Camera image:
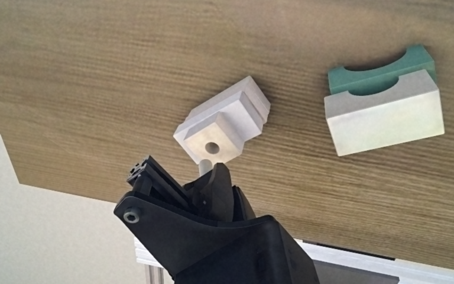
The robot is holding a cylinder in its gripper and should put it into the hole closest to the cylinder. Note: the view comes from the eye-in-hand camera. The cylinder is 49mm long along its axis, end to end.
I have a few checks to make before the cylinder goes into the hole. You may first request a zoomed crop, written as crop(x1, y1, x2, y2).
crop(180, 110, 280, 210)
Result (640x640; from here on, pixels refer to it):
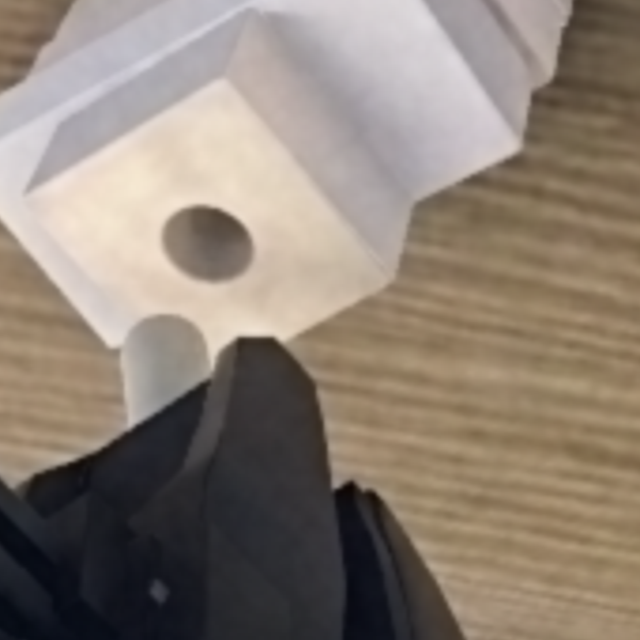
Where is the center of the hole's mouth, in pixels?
[207, 245]
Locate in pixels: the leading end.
[164, 353]
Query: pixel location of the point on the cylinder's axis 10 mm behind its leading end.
[171, 399]
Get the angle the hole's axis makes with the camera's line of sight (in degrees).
38.5
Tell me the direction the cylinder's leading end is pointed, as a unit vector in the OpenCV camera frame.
[-0.13, -0.38, 0.91]
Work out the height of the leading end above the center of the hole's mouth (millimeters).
16.0
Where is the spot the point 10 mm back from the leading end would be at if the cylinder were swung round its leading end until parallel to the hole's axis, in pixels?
[139, 417]
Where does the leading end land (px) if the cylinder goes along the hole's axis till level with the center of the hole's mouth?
[199, 258]
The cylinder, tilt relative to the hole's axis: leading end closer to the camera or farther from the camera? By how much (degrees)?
18.0° farther
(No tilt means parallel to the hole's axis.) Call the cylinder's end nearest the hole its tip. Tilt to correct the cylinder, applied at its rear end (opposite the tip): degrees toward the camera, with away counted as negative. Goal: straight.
-18.0°
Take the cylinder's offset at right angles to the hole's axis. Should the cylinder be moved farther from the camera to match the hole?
No
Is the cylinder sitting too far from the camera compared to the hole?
Yes
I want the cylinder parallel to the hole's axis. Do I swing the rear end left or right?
left
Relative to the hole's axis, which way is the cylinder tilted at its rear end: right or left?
right
